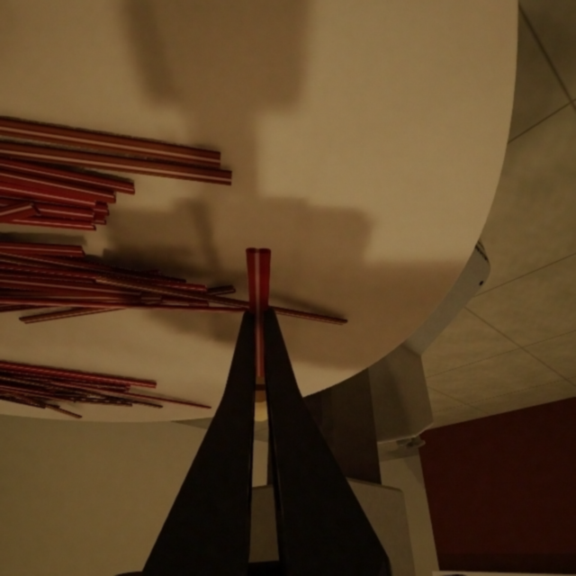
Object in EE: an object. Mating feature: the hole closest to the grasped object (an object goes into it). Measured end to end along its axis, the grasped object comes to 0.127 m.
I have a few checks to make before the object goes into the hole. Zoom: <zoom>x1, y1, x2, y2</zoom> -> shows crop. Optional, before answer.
<zoom>210, 310, 310, 410</zoom>
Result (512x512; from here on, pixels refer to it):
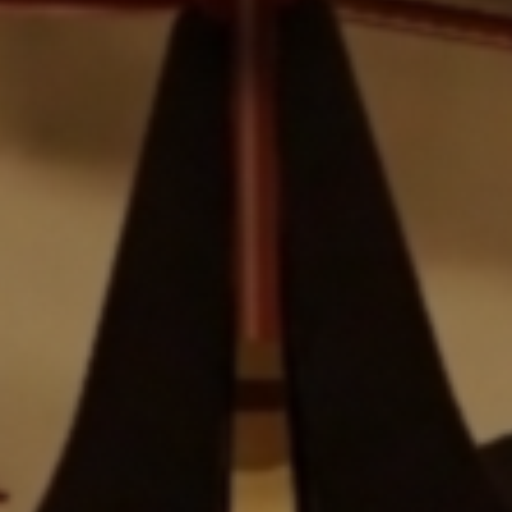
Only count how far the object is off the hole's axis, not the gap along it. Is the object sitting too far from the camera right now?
No
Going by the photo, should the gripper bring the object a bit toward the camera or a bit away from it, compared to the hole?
A bit away from the camera, 2 mm.
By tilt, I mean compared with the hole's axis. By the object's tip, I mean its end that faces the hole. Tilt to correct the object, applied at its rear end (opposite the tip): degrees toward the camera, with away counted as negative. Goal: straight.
-8.9°
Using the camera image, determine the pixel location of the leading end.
(255, 332)
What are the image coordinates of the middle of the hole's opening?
(254, 395)
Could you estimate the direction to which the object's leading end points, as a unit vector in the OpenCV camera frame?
[-0.06, 0.43, 0.90]
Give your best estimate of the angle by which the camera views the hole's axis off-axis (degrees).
20.4 deg
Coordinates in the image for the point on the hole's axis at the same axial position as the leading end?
(252, 315)
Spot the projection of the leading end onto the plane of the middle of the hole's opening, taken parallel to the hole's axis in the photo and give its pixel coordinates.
(256, 411)
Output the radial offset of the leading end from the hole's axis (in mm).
2 mm
